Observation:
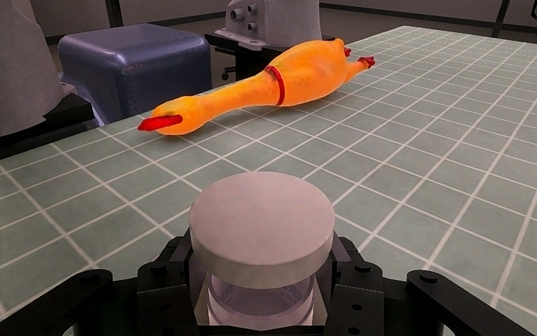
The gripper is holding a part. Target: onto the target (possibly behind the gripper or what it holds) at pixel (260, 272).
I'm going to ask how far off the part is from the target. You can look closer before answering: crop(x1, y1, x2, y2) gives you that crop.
crop(130, 76, 390, 336)
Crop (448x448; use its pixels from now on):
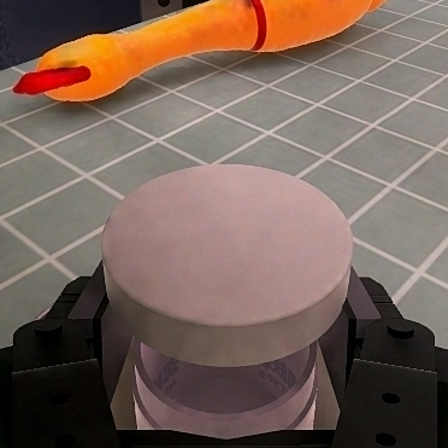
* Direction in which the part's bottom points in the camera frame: [-0.02, 0.85, 0.52]
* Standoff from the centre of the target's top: 25.3 mm
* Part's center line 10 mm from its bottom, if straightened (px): [227, 234]
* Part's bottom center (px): [227, 270]

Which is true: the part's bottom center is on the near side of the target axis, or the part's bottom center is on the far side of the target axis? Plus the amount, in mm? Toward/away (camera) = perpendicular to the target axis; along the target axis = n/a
Near side, 3.2 mm

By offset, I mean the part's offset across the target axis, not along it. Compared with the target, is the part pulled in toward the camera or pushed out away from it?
Pulled in
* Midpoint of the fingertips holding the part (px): [225, 300]
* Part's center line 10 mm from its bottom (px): [227, 234]
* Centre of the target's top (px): [225, 338]
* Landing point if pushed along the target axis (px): [226, 348]
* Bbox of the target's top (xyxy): [133, 275, 317, 419]

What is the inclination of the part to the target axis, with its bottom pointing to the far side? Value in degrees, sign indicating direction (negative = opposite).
0
